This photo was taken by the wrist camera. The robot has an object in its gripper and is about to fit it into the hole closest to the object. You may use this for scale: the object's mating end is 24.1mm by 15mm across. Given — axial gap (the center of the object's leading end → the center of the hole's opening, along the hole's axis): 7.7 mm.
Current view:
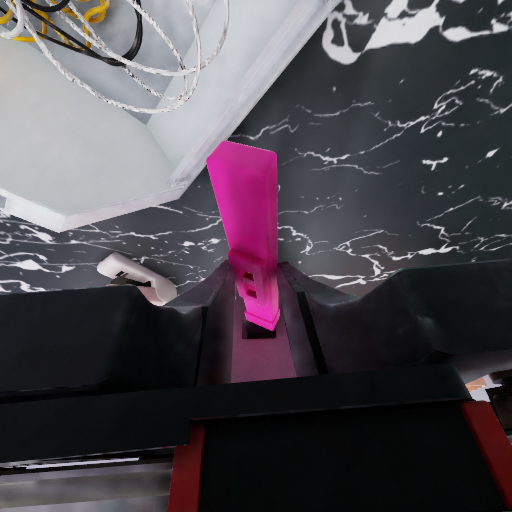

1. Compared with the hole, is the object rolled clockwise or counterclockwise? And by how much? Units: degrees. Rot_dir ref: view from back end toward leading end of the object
25 degrees clockwise

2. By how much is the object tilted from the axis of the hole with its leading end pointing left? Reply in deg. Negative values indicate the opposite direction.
1

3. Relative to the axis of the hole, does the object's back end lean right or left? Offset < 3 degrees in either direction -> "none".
none

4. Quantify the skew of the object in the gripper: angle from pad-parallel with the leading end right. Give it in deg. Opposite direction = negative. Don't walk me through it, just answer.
2

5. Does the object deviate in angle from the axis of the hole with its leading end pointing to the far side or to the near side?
far side

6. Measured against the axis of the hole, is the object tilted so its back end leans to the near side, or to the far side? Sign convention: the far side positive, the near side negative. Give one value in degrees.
-6

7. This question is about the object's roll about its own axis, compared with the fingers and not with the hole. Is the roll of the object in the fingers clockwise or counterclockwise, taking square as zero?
clockwise

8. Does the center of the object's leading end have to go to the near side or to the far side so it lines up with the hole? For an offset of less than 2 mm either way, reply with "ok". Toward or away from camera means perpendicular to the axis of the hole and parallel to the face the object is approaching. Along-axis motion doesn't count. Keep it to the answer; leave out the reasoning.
near side

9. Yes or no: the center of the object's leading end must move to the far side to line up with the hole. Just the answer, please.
no

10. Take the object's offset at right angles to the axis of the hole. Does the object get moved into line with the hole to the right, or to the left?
left
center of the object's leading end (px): [263, 317]
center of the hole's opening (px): [258, 327]
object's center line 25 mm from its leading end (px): [261, 305]
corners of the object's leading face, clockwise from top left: [253, 304], [280, 315], [272, 331], [245, 319]
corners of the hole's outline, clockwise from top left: [242, 317], [275, 316], [276, 338], [241, 339]
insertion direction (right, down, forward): [0.10, 0.63, 0.77]
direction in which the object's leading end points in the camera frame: [0.07, 0.54, 0.84]
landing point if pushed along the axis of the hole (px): [263, 321]
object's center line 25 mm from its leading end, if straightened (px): [260, 302]
